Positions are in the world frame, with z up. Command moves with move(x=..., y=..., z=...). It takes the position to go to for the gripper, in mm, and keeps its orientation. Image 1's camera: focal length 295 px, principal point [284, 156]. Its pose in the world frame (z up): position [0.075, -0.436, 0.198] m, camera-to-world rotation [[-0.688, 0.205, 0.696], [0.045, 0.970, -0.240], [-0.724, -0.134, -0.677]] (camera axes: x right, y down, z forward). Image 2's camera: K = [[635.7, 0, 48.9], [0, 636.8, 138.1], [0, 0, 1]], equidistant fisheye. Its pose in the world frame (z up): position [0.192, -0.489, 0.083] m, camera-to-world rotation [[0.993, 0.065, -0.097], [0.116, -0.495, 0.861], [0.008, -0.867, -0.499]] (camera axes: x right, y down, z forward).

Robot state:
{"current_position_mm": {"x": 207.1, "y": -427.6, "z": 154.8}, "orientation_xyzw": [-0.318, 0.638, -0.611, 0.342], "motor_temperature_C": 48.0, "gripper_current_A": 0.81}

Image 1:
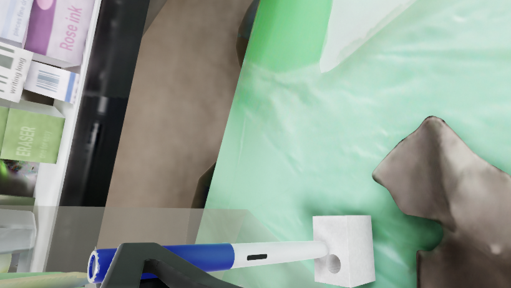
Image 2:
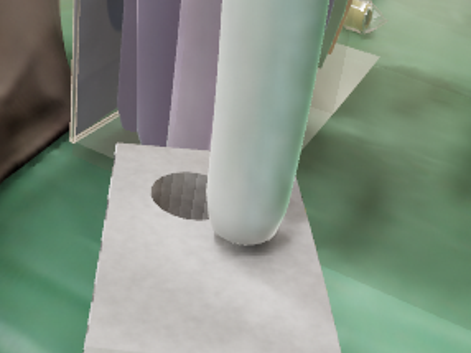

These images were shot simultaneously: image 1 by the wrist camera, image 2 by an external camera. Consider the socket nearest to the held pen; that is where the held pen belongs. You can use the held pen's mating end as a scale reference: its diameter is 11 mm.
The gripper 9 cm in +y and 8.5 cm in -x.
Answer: move(x=122.1, y=-337.6, z=154.8)
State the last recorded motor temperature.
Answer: 48.0 C
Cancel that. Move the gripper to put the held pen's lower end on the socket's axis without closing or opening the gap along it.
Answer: move(x=201.3, y=-418.0, z=154.8)
